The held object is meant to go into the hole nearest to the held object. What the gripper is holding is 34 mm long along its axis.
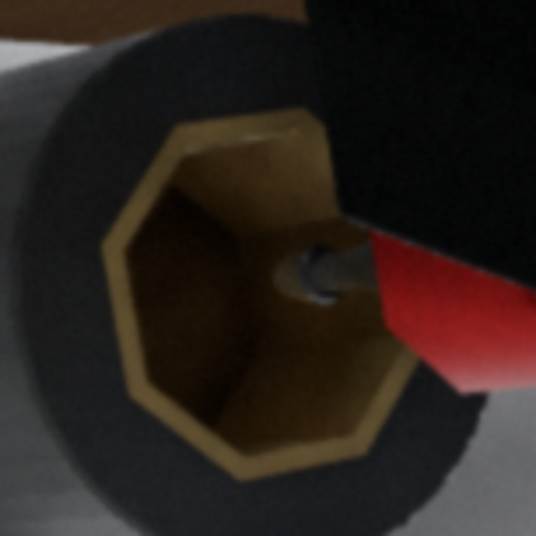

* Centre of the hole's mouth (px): (272, 292)
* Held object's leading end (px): (283, 279)
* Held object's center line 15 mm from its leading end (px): (426, 258)
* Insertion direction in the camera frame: [-0.65, 0.05, 0.76]
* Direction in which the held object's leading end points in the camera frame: [-0.72, 0.06, 0.69]
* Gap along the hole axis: 2 mm
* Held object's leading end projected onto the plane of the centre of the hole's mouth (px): (264, 282)
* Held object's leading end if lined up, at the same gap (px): (290, 289)
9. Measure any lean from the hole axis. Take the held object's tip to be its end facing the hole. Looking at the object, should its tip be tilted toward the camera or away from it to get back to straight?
away
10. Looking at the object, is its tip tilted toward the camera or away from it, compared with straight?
toward
